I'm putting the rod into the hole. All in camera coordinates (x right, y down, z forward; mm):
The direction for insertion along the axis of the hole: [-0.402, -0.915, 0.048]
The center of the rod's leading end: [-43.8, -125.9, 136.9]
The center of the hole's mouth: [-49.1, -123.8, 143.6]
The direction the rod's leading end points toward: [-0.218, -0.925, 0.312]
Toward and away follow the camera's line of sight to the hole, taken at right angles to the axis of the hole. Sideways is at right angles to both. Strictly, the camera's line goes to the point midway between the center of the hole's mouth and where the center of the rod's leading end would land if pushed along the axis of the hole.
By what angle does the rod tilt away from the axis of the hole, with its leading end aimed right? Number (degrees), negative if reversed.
9.0

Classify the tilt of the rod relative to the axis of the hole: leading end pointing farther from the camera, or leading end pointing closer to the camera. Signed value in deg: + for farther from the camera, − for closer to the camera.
16.3

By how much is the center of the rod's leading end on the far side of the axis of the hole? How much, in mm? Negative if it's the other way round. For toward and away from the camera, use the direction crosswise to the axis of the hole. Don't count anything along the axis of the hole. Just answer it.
-6.4

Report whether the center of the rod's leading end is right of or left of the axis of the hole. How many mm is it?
right, 6.0 mm
